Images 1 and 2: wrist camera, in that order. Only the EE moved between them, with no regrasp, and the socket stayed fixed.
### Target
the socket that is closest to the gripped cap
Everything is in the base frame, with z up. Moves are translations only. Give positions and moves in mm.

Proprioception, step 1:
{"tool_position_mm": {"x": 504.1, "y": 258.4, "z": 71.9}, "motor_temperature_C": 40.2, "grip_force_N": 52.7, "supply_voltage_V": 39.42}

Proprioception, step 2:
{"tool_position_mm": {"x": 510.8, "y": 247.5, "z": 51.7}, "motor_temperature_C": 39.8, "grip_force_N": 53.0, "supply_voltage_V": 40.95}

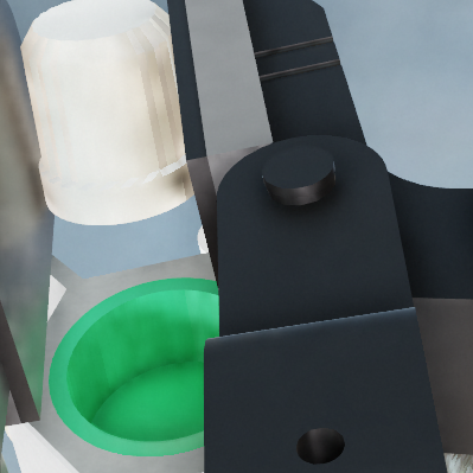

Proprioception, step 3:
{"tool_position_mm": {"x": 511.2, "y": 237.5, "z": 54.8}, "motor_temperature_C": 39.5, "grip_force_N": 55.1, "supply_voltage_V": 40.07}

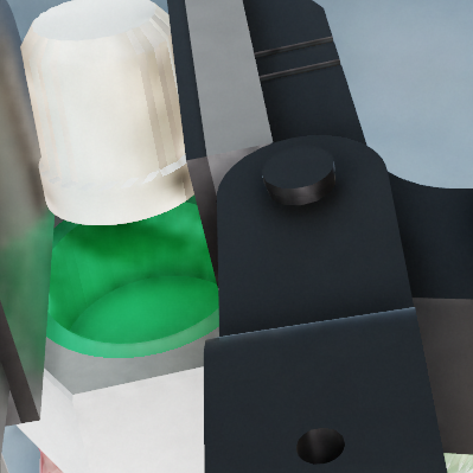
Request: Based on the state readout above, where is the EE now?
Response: {"x": 511.2, "y": 237.5, "z": 54.8}
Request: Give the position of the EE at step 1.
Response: {"x": 504.1, "y": 258.4, "z": 71.9}
